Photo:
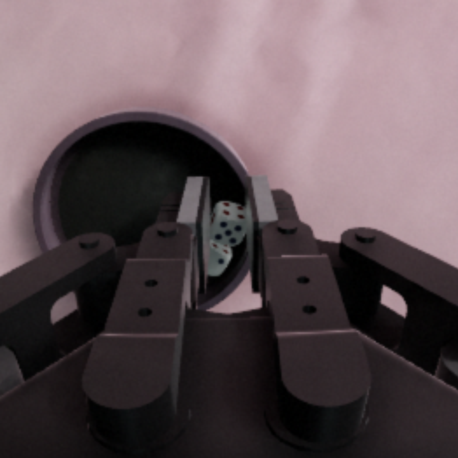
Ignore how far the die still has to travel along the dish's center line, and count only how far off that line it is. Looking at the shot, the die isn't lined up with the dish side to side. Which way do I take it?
Left

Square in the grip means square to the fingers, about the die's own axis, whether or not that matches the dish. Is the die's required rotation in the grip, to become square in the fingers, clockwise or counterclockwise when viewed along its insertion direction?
Counterclockwise

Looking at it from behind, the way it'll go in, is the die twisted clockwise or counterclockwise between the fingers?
clockwise

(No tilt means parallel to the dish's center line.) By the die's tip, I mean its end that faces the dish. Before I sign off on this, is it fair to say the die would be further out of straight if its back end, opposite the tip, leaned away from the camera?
Yes

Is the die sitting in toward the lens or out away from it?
in

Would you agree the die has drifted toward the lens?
Yes
